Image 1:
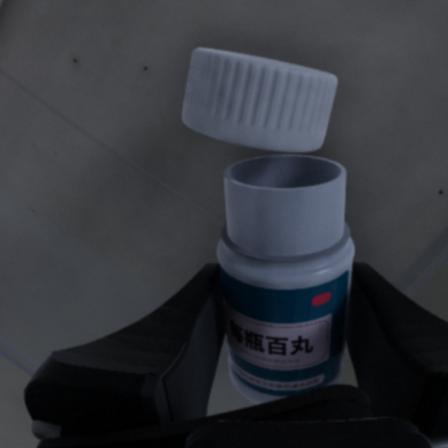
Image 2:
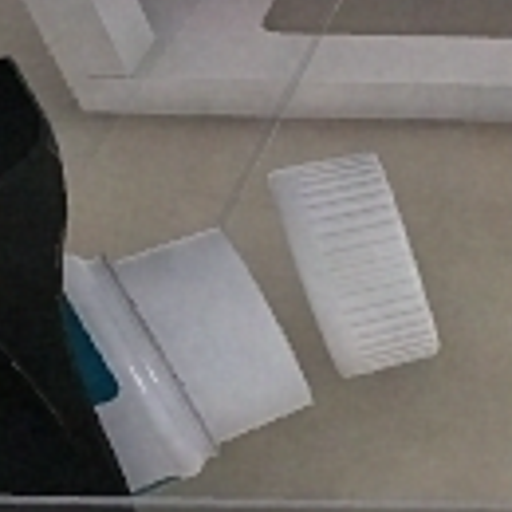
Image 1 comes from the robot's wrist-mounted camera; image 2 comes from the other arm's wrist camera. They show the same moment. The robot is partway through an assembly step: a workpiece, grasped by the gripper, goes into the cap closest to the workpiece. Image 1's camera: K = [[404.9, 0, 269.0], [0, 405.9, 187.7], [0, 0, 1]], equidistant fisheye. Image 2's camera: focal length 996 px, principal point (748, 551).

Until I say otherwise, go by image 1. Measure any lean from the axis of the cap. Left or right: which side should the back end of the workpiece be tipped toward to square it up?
Left
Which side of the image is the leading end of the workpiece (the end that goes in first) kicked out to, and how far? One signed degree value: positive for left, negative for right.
13°
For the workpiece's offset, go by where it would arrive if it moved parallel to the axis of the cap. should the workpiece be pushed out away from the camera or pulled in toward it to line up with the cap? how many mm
pushed out away from the camera, 2 mm
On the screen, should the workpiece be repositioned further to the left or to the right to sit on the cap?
It should be repositioned further to the left.
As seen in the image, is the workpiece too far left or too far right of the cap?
Too far right
